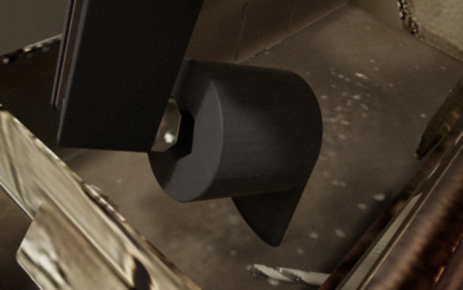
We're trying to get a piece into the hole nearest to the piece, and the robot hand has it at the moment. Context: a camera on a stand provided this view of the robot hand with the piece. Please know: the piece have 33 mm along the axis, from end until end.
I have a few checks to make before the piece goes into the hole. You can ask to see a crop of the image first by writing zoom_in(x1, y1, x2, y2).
zoom_in(110, 50, 250, 190)
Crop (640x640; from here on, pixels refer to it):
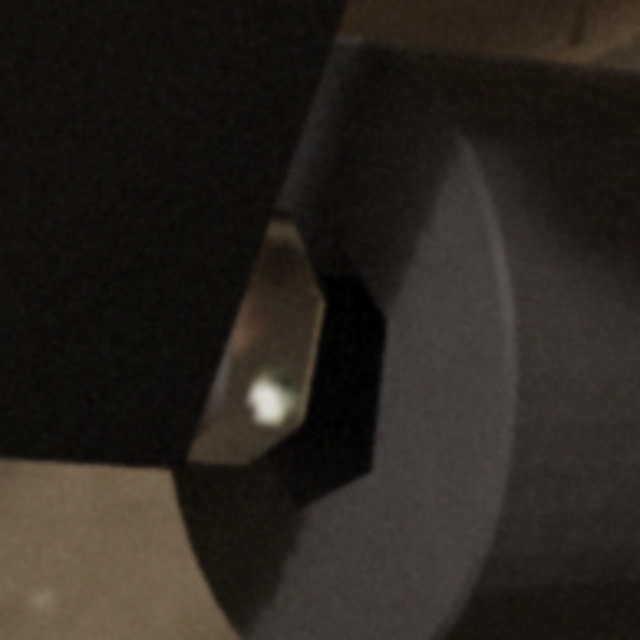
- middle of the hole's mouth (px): (311, 368)
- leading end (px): (276, 341)
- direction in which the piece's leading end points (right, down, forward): [0.85, 0.09, 0.52]
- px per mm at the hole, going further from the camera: 7.4
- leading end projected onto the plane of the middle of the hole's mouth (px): (292, 341)
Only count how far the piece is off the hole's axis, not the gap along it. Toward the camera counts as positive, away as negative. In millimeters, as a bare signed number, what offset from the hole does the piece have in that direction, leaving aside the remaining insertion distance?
-3
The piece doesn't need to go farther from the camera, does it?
No, it doesn't.
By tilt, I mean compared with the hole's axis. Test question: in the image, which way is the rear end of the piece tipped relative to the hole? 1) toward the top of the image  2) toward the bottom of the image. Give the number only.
1
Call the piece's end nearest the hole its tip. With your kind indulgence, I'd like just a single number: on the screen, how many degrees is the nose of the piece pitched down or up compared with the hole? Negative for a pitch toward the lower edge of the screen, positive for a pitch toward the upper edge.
-6°
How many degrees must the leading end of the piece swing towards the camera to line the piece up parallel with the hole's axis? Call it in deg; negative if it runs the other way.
-7
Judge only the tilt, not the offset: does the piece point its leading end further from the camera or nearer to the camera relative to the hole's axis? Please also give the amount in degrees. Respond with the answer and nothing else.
7 degrees nearer
